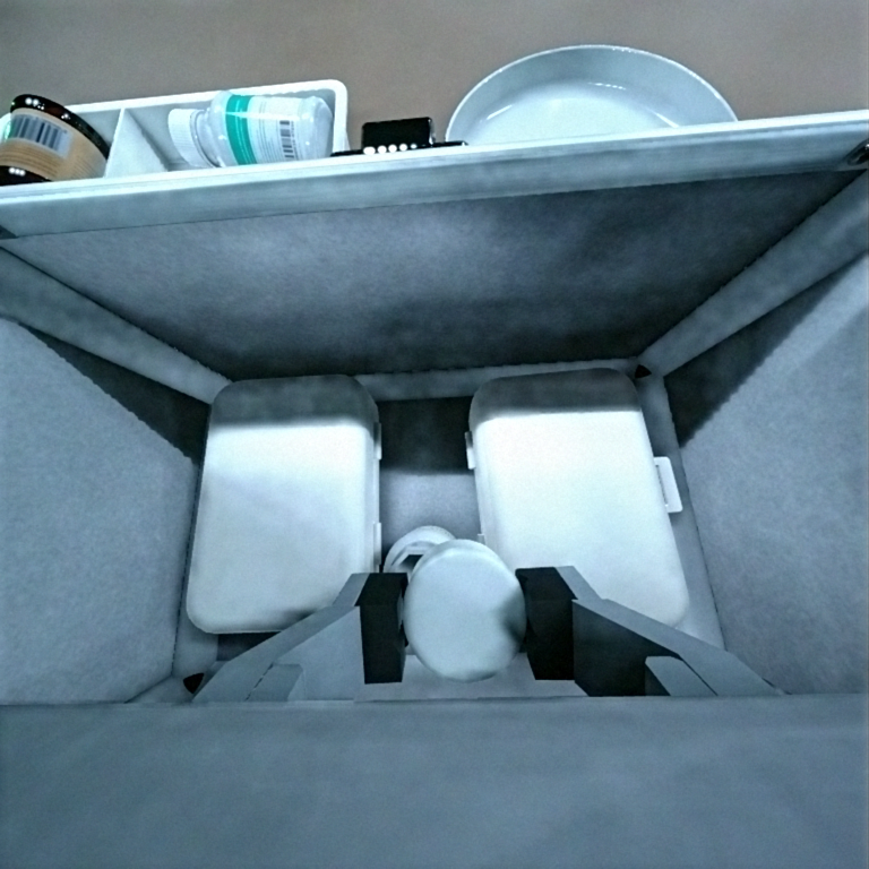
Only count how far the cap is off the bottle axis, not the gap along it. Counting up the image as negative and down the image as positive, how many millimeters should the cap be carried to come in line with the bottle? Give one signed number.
+2 mm

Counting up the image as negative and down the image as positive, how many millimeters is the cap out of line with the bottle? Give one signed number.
-2 mm

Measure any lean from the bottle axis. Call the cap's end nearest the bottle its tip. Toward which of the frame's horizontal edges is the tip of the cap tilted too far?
Toward the top edge

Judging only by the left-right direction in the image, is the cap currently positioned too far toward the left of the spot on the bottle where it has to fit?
No

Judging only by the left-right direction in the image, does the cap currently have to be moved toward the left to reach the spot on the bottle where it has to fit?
Yes
